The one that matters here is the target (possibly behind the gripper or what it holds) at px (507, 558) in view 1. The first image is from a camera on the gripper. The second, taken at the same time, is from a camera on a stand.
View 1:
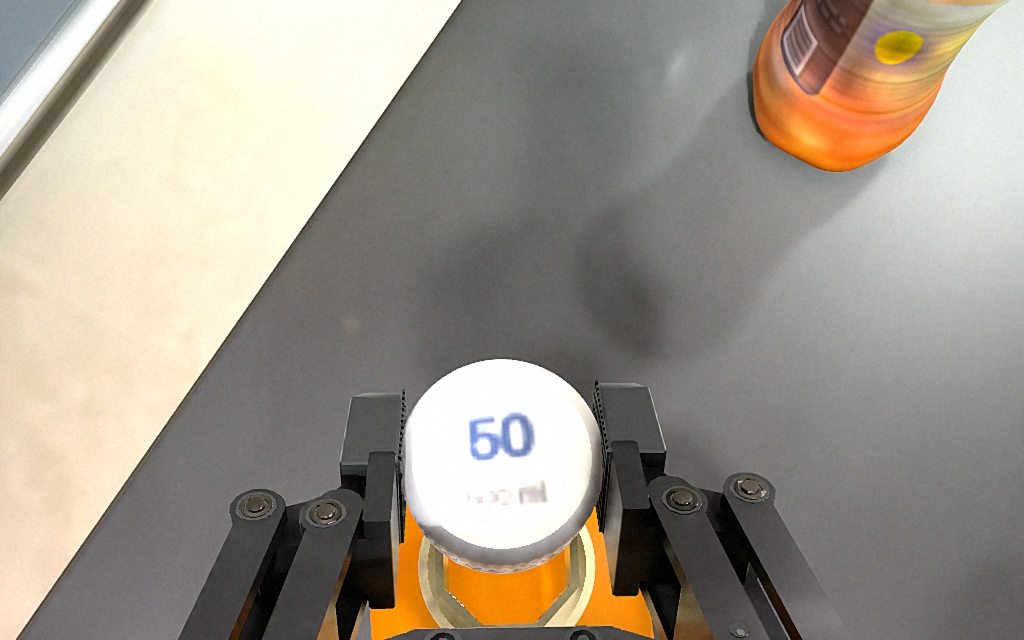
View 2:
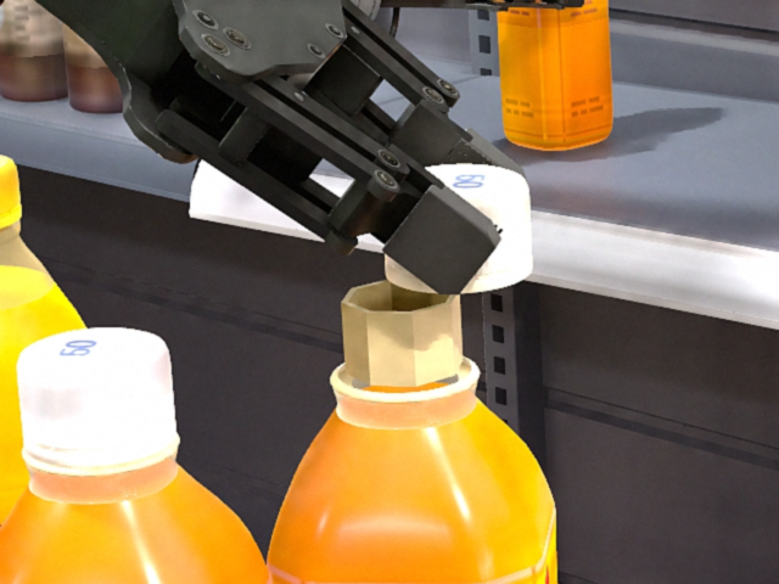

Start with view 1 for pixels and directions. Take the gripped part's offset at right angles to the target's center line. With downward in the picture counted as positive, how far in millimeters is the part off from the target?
-13 mm

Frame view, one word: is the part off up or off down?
up

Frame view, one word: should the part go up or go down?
down

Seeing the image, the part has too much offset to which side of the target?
The left

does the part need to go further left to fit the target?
no

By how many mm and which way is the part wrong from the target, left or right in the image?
1 mm left
